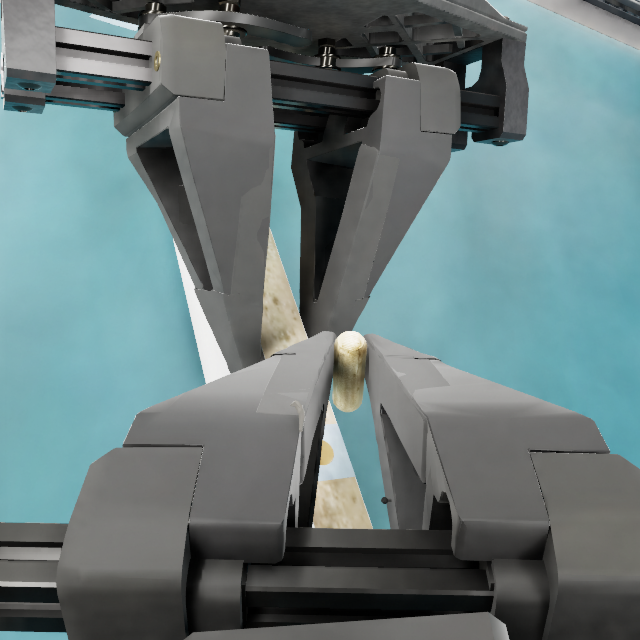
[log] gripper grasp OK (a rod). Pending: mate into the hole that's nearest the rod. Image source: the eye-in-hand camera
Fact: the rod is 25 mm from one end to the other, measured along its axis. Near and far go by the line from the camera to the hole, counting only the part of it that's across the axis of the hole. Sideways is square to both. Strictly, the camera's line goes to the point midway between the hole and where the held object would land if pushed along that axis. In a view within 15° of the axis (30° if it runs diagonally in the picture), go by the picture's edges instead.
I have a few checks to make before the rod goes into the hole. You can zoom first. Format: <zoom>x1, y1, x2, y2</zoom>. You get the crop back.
<zoom>260, 280, 490, 510</zoom>
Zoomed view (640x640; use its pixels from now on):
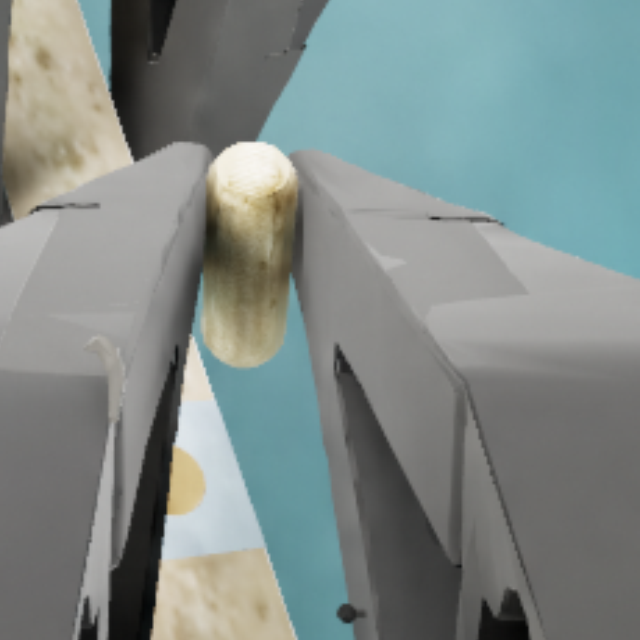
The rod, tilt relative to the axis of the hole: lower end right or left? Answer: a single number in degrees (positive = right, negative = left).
+18
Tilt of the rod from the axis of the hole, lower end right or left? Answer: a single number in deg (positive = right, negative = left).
+18
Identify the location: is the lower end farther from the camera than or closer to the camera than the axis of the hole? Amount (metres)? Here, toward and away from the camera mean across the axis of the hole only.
farther, 0.0073 m
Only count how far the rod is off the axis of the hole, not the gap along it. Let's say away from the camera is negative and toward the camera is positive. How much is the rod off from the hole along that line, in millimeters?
-7.3 mm
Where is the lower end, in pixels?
(243, 340)
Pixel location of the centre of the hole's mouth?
(167, 478)
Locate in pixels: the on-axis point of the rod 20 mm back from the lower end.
(251, 204)
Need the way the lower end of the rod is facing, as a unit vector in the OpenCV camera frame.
[-0.01, 0.69, 0.73]
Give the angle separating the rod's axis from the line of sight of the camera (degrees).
37°
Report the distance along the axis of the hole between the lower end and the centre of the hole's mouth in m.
0.0150 m
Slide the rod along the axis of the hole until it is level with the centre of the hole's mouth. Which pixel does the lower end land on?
(189, 421)
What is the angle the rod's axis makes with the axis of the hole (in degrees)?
19°
